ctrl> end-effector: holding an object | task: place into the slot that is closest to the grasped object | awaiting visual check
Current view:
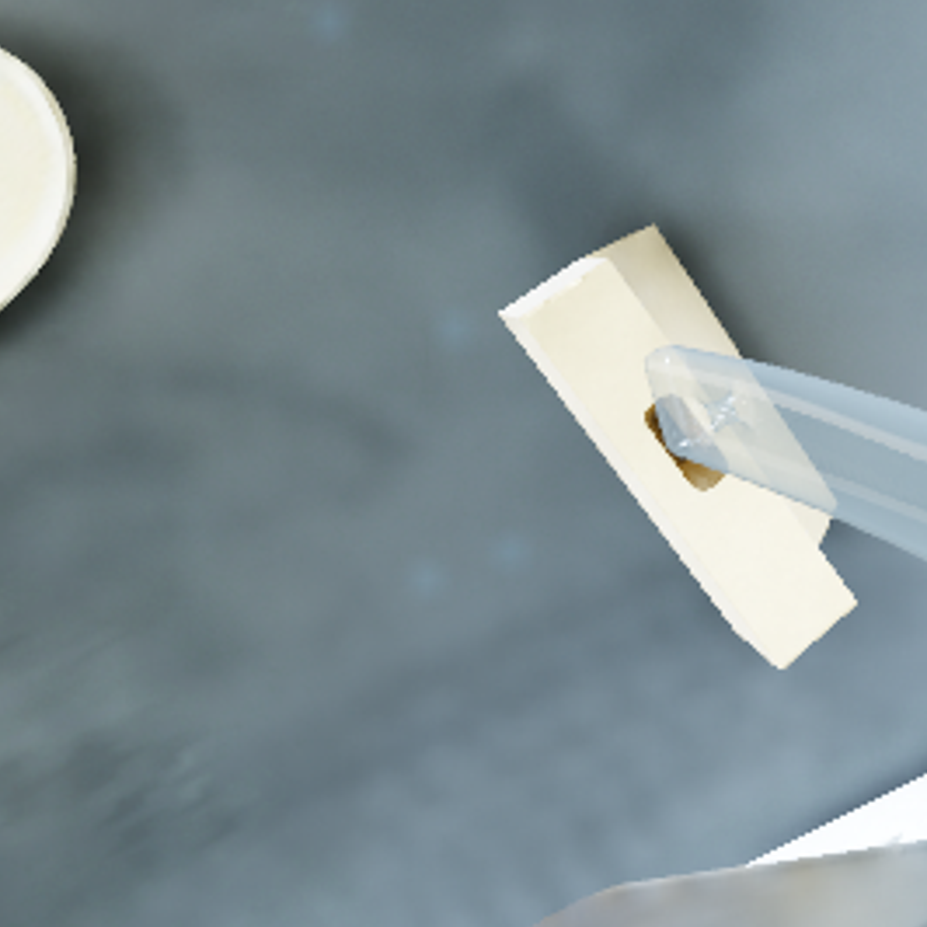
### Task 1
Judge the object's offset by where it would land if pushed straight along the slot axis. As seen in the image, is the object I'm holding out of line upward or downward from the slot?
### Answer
upward

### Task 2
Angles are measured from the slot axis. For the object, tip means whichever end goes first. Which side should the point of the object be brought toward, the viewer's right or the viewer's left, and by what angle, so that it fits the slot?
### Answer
The viewer's right, 8°

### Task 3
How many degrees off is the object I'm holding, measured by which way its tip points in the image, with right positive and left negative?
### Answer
-8°

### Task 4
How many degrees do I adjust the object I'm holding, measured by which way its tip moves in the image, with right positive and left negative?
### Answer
8°

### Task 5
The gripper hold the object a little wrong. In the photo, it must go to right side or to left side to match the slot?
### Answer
Right side

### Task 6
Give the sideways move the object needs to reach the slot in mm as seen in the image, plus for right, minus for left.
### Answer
+7.0 mm

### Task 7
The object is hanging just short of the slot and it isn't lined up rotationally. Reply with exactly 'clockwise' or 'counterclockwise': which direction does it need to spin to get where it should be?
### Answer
counterclockwise

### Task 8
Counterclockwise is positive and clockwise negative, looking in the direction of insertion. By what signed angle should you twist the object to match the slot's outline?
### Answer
+18°
